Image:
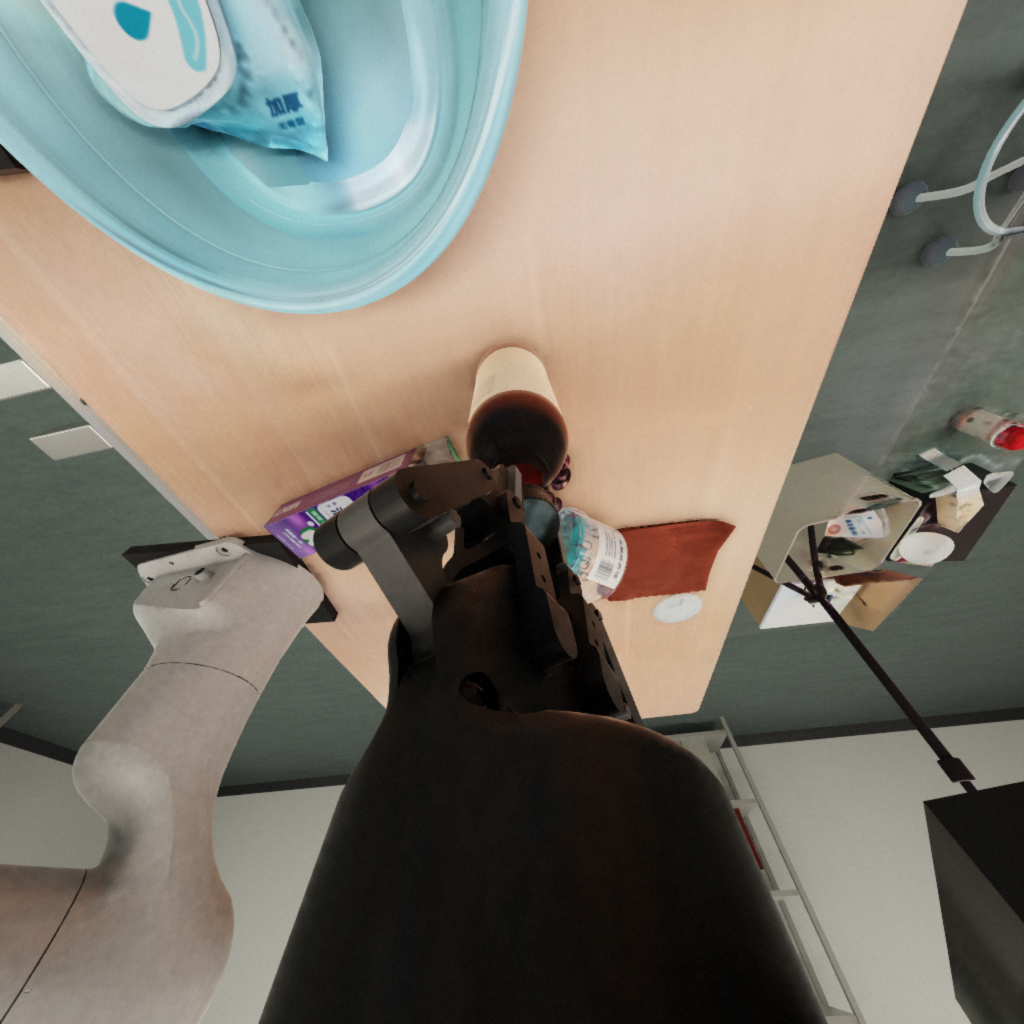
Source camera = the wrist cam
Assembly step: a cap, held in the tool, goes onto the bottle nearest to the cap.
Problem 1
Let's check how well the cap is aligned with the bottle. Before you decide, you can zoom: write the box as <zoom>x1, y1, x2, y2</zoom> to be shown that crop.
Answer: <zoom>450, 450, 590, 590</zoom>
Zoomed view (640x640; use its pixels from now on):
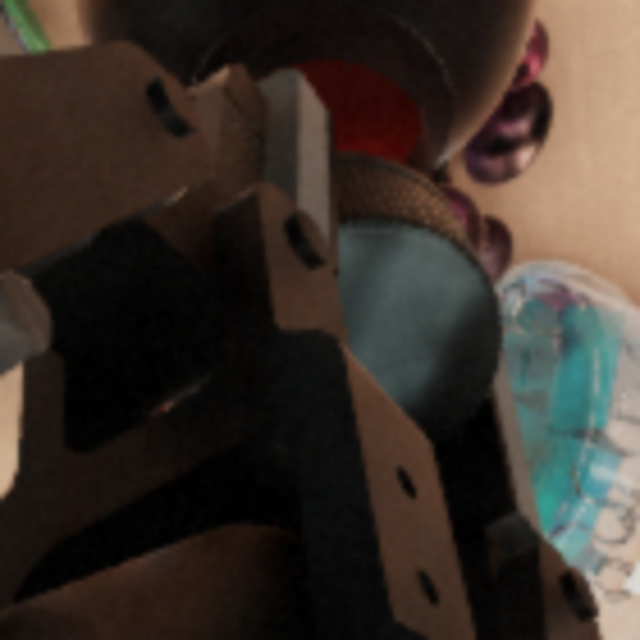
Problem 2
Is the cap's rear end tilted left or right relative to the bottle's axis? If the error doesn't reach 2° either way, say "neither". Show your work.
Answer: Leading end at [333, 281]
10 mm back along its center line: [349, 321]
If it were straight, that would be at [338, 340]
The difference has a component of 11.9 px right
At about 9.54 px/mm, that's 11.9 / 9.54 = 1.2 mm
Its rear end leans asin(1.2 / 10) = 7° that way, so its leading end points left
Answer: right
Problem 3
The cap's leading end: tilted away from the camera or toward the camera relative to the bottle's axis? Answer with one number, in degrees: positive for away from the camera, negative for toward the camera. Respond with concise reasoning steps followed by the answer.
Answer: Leading end at [333, 281]
10 mm back along its center line: [349, 321]
If it were straight, that would be at [338, 340]
The difference has a component of 16.0 px toward the camera
At about 7.25 px/mm, that's 16.0 / 7.25 = 2.2 mm
Its rear end leans asin(2.2 / 10) = 13° that way, so its leading end points away from the camera
Answer: 13
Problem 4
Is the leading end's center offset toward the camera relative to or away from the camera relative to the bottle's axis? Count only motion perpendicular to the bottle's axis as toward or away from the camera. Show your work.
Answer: Leading end at [333, 281], bottle at [319, 121]
Gap along the axis ≈ 24.7 mm
Pushed straight on, it lands at [323, 156]
Its miss has a component of 35.2 px away from the camera
Scale that way ≈ 6.89 px/mm
Offset = 35.2 / 6.89 = 5.1 mm
Answer: away
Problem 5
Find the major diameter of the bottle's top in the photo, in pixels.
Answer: 264 px
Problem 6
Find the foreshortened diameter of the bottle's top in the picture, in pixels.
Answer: 225 px
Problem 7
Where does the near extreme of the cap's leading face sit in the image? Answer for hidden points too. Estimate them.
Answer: [318, 152]
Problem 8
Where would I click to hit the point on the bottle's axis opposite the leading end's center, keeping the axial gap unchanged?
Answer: [330, 245]
